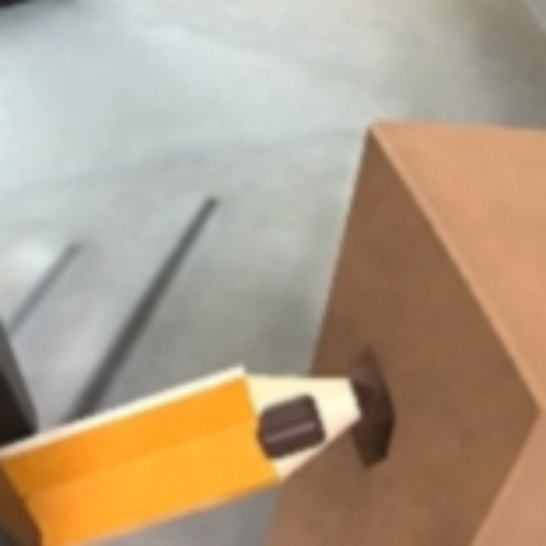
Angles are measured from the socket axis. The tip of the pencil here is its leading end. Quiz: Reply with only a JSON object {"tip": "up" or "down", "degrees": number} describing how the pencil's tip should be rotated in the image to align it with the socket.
{"tip": "down", "degrees": 15}
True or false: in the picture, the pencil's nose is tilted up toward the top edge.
True
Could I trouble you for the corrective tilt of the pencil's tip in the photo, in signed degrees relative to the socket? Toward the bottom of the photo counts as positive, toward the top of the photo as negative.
+15°
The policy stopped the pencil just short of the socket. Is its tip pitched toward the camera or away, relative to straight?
Its tip is pitched toward the camera.
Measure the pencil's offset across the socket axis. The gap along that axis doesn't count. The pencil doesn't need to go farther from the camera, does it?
Yes, it does.
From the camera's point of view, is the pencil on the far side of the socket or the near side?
The near side
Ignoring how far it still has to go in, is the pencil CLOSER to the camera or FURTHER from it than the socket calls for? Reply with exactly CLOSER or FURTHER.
CLOSER
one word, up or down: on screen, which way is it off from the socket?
up
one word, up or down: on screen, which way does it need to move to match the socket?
down
